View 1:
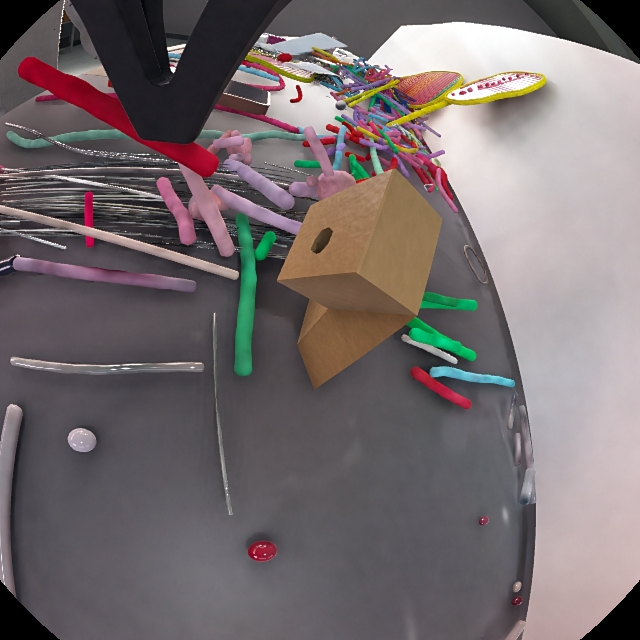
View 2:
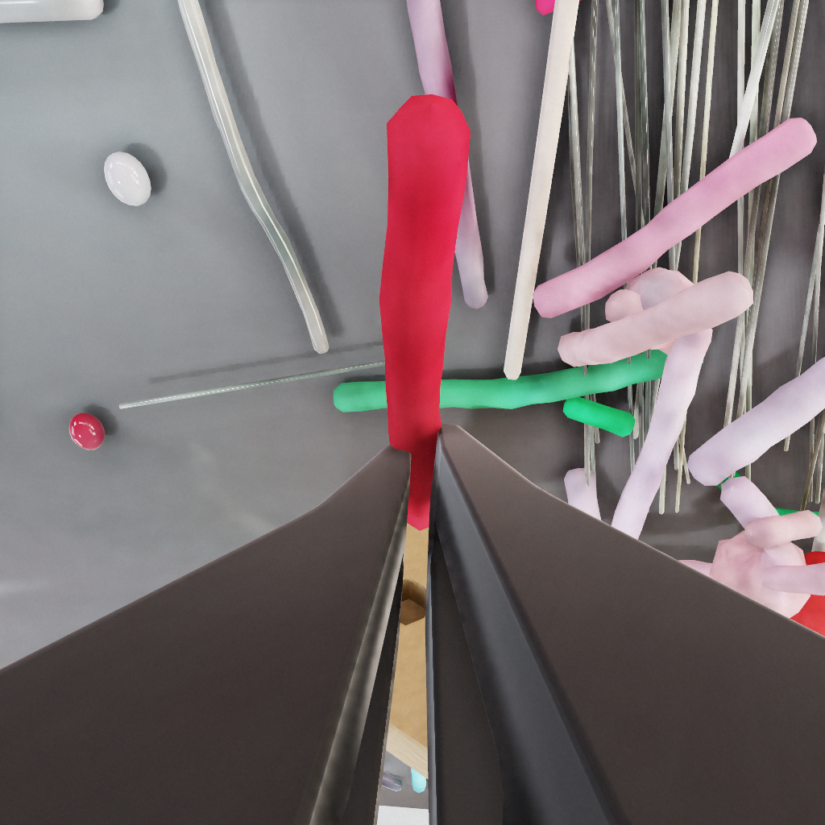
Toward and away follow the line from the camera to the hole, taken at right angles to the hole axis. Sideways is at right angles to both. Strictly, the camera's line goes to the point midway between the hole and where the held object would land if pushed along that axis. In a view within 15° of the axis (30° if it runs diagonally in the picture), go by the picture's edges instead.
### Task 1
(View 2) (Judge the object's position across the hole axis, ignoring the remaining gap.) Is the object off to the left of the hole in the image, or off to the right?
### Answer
It's off to the right.

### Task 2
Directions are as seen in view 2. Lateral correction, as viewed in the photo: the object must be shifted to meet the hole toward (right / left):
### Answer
Left

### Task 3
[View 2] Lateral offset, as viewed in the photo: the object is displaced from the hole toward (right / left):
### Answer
Right

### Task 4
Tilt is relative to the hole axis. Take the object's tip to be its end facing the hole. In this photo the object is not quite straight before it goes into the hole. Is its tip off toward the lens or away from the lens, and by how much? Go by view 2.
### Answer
Away from the lens, 4°

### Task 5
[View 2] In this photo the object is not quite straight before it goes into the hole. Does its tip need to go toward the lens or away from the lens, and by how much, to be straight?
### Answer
Toward the lens, 4°

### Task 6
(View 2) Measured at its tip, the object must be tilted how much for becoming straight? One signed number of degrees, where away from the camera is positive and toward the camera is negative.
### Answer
-4°
